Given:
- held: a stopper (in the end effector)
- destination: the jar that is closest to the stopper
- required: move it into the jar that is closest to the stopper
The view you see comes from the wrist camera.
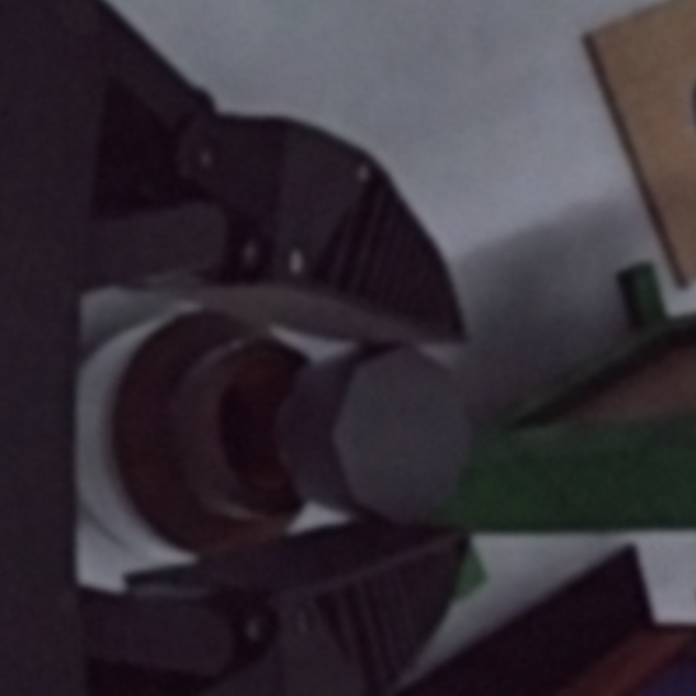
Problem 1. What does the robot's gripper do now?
Tilt the stopper's tail end 4° toward the top of the picture, pivoting on its leading end. Move the stopper 2.3 mm toward the top of the picture and 8.4 mm to the near side. Then slide it straight in.
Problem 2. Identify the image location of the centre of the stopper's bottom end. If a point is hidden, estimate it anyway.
(315, 433)
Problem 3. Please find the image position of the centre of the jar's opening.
(271, 426)
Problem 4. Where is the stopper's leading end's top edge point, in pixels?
(311, 381)
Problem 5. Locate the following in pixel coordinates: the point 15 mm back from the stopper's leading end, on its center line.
(359, 433)
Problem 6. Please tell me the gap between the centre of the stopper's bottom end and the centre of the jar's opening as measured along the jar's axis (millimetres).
2.6
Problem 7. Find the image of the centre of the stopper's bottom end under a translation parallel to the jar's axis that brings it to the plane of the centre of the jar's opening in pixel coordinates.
(307, 434)
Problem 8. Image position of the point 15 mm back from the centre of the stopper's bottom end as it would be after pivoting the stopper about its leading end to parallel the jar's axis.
(360, 428)
